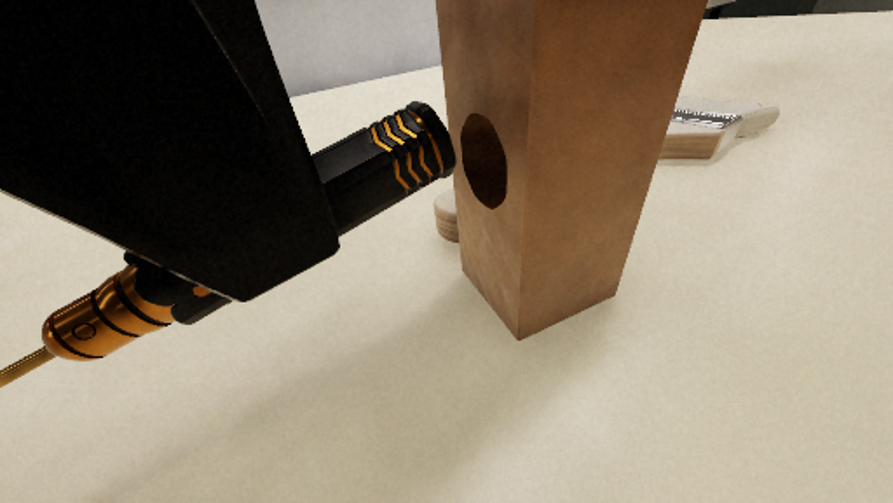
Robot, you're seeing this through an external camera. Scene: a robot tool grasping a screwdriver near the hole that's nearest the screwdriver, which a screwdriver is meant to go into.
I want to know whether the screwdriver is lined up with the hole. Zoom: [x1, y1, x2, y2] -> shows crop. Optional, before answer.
[250, 0, 540, 290]
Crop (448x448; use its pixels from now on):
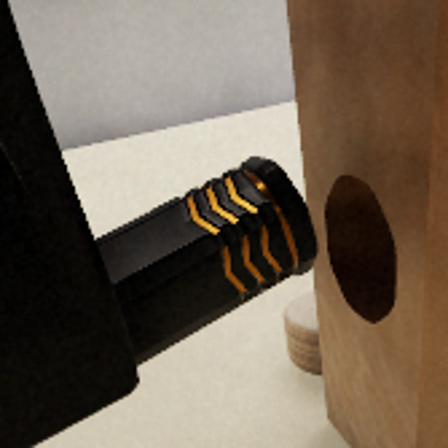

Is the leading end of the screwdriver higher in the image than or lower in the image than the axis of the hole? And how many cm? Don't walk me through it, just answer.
0.88 cm higher

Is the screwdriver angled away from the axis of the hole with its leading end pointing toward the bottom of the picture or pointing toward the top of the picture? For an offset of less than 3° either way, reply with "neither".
Up

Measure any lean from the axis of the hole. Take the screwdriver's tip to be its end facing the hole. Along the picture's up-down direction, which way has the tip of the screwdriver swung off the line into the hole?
Upward

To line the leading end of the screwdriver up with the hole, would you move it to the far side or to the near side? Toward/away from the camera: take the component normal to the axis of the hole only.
Near side

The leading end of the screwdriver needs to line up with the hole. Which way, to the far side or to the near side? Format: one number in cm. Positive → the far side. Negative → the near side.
-0.46
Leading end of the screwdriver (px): [286, 213]
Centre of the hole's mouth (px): [357, 252]
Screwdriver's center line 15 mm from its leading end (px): [207, 257]
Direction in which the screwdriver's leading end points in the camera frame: [0.81, -0.54, 0.23]
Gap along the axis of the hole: 0.87 cm
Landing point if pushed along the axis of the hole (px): [333, 201]
